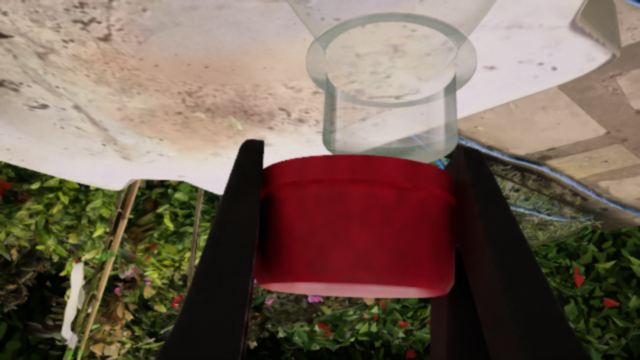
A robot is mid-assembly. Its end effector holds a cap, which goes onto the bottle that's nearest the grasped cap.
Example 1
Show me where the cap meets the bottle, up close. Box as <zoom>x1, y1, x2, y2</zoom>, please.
<zoom>210, 0, 560, 350</zoom>
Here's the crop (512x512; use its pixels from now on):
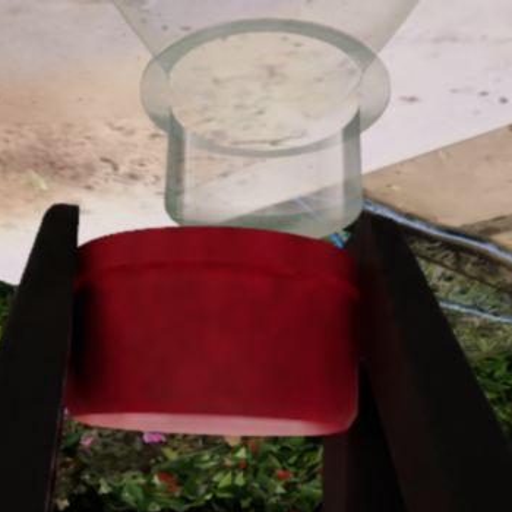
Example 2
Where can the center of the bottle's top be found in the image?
x=262, y=208
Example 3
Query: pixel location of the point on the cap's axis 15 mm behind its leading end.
x=209, y=399
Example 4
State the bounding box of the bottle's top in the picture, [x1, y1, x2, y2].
[163, 164, 362, 245]
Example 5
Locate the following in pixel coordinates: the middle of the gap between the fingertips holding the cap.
x=213, y=230
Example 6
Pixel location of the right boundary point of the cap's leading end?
x=356, y=268
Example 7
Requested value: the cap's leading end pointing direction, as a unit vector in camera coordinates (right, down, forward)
[0.04, -0.97, 0.24]
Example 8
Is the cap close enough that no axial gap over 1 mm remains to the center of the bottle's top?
No
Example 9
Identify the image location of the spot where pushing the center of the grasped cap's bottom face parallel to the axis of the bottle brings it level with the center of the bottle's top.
x=216, y=171
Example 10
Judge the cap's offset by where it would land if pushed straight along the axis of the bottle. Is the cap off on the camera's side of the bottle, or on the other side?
the camera's side
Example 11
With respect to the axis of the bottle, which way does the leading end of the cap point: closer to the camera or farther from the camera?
Closer
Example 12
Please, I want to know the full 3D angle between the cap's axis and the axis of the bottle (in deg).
7 deg
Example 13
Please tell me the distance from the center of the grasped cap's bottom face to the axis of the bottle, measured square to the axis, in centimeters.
1.19 cm
